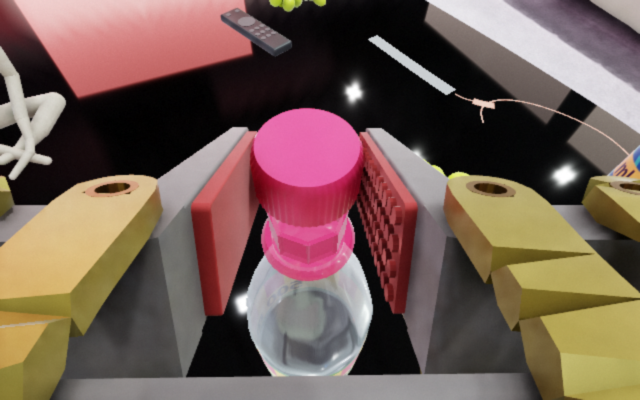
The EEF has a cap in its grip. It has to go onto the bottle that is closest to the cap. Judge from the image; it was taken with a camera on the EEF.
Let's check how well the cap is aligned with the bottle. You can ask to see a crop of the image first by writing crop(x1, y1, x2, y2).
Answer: crop(210, 150, 380, 320)
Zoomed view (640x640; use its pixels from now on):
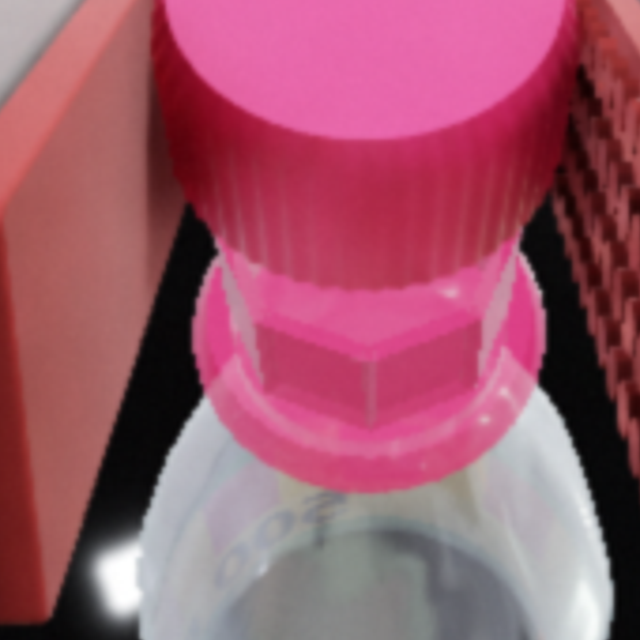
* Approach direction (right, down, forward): [-0.02, 0.57, 0.82]
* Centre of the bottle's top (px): (368, 224)
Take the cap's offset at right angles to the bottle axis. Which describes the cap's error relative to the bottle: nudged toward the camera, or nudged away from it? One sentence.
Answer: It's nudged away from the camera.
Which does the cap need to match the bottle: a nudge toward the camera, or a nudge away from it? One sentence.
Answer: It needs a nudge toward the camera.
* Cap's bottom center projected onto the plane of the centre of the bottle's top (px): (367, 187)
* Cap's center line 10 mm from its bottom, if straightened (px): (364, 36)
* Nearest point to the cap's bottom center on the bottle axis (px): (367, 160)
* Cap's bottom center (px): (366, 122)
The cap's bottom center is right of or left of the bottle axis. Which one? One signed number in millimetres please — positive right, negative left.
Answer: 0.0
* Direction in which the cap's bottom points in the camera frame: [-0.03, 0.57, 0.82]
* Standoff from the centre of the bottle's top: 8.8 mm
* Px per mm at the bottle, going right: 12.3
